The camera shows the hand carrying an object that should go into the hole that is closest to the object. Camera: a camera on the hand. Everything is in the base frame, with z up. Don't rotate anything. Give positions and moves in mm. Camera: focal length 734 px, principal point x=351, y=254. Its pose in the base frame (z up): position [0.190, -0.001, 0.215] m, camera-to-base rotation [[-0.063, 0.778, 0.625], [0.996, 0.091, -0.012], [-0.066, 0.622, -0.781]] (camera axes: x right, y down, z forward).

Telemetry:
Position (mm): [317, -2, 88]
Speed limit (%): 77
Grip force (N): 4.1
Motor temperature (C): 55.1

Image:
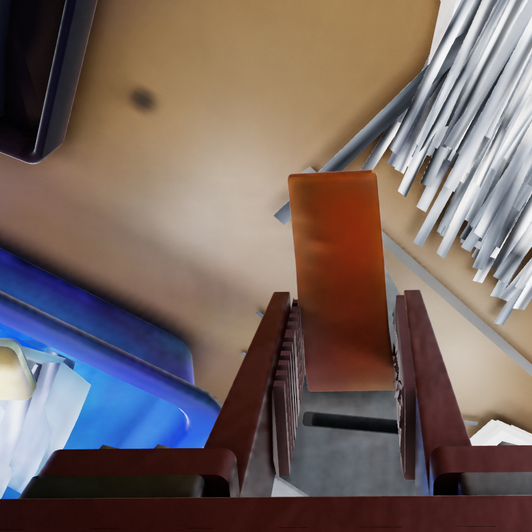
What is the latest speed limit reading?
77%
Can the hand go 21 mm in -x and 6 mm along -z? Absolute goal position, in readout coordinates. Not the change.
[296, -2, 82]
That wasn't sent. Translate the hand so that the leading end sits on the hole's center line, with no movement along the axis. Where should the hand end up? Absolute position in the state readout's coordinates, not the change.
[317, 0, 94]
